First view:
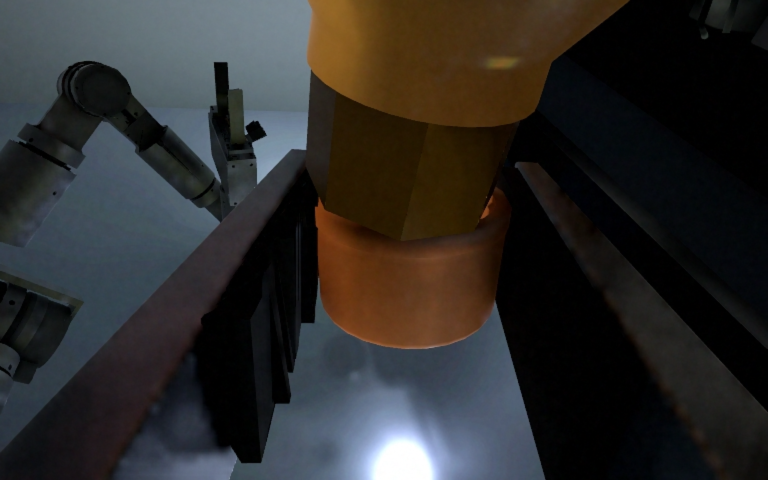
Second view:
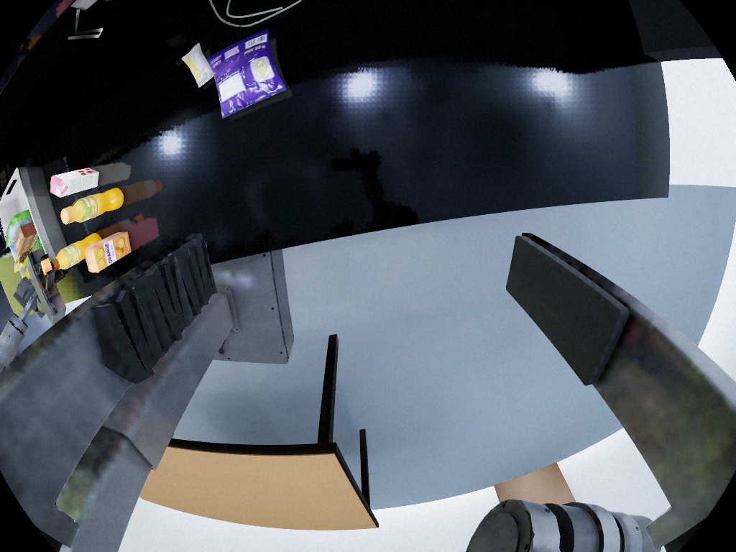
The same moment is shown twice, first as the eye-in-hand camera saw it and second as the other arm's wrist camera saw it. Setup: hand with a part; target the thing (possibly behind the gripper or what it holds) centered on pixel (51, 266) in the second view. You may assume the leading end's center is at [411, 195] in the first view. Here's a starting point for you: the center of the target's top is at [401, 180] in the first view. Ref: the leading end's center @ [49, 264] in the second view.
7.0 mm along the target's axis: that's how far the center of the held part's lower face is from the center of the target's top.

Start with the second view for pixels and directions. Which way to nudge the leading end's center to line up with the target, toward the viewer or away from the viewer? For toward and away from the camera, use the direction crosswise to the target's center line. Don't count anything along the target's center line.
Away
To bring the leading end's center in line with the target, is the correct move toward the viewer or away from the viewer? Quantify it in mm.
5.9 mm away
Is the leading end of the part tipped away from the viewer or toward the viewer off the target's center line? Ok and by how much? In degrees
17 degrees toward
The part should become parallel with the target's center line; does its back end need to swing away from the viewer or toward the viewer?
Toward
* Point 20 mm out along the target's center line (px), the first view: [378, 281]
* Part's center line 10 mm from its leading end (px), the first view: [408, 252]
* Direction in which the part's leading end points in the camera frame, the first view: [0.02, -0.91, -0.42]
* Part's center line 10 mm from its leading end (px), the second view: [46, 266]
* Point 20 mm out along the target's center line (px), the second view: [45, 270]
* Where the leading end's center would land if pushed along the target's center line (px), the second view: [52, 263]
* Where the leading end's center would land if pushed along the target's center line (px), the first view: [420, 157]
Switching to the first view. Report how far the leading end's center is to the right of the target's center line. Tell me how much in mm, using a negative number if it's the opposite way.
+1.9
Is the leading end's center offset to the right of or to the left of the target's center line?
Right
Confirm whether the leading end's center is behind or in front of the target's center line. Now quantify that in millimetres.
7.4 mm behind
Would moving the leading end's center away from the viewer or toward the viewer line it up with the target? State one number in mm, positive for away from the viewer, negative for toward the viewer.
-7.4
